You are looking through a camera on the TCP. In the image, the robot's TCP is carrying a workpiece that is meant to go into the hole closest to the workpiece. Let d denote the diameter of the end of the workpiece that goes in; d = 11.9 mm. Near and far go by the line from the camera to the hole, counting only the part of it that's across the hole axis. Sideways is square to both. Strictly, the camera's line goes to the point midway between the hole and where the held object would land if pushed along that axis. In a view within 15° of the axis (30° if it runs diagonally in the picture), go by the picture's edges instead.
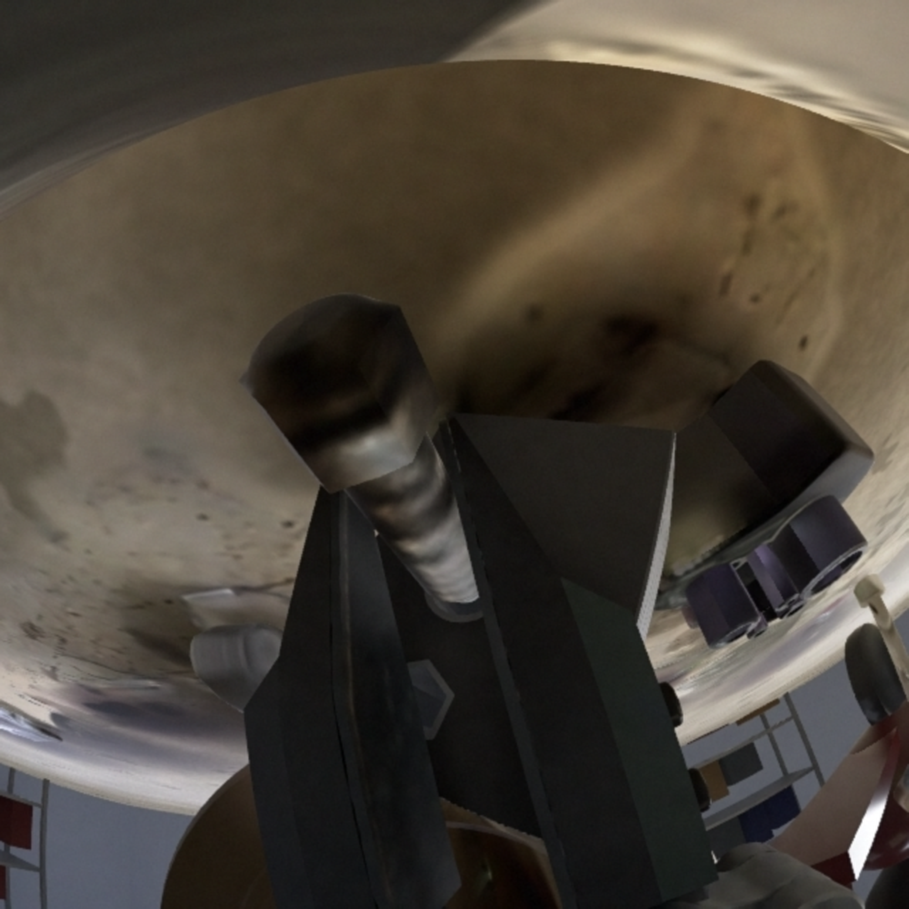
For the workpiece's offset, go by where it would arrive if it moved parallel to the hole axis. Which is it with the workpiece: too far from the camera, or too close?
Too close to the camera, 3 mm.
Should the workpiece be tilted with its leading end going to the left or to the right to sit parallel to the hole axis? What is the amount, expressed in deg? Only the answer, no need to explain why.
right, 1°
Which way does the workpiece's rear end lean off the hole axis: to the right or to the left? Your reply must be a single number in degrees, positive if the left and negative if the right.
-1
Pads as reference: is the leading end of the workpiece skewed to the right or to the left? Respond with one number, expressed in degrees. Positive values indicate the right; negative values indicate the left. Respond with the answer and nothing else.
1
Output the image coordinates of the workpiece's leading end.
(468, 588)
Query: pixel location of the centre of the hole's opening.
(465, 580)
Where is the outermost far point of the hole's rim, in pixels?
(447, 556)
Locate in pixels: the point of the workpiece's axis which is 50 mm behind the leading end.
(323, 359)
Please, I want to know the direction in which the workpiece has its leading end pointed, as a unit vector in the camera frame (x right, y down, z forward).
[0.31, 0.66, 0.69]
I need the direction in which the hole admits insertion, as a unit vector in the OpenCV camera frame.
[0.33, 0.65, 0.69]
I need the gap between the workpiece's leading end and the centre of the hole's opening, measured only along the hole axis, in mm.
2 mm
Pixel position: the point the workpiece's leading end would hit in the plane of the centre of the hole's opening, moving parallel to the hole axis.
(471, 592)
